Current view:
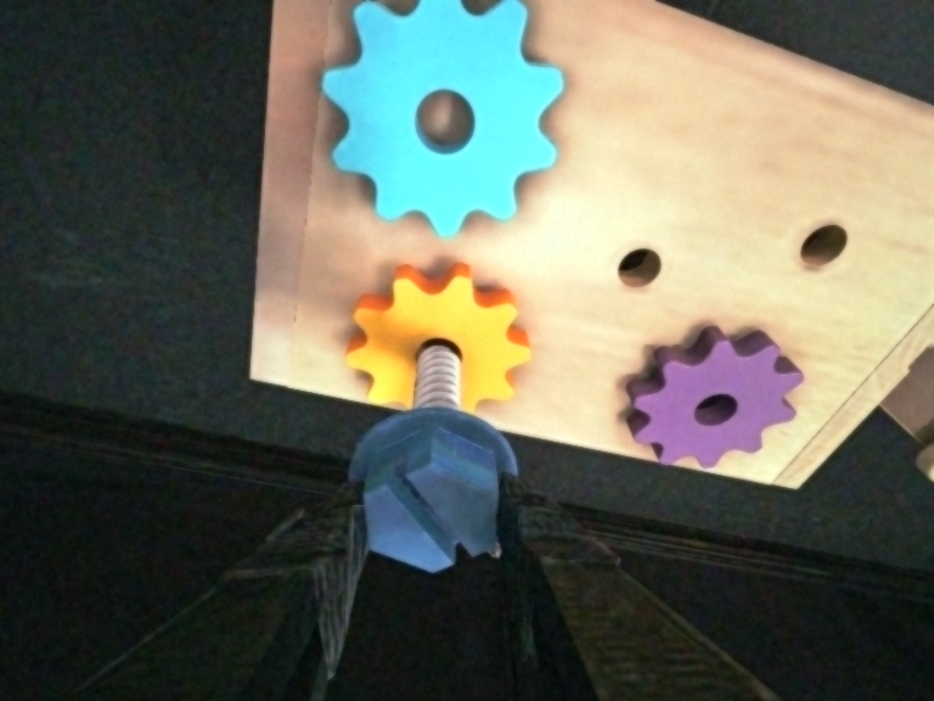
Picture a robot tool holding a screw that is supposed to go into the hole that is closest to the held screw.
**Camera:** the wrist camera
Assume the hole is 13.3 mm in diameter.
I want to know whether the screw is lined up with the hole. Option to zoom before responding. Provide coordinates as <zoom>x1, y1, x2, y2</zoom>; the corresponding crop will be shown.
<zoom>330, 270, 540, 480</zoom>
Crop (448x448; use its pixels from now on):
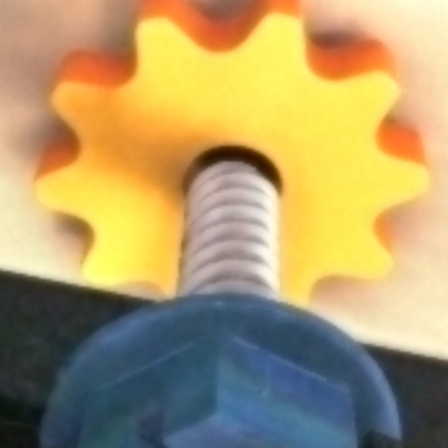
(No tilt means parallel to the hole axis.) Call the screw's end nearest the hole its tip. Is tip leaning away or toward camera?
away
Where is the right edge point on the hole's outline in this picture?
x=281, y=189
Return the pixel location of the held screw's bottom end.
x=228, y=196
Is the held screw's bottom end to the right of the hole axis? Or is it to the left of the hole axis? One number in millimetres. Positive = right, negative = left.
-0.5
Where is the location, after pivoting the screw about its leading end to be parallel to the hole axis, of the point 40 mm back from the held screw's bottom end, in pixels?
x=217, y=421
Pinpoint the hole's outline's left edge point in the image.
x=182, y=185
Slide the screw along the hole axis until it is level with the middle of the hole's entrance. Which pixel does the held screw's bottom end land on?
x=228, y=186
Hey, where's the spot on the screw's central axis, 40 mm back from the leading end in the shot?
x=218, y=394
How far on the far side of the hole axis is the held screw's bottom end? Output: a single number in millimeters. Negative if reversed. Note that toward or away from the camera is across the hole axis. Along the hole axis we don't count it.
-0.1
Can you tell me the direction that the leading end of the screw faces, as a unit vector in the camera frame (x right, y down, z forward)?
[-0.03, -0.48, 0.88]
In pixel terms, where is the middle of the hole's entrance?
x=232, y=187
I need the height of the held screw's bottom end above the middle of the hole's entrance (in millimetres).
2.2 mm
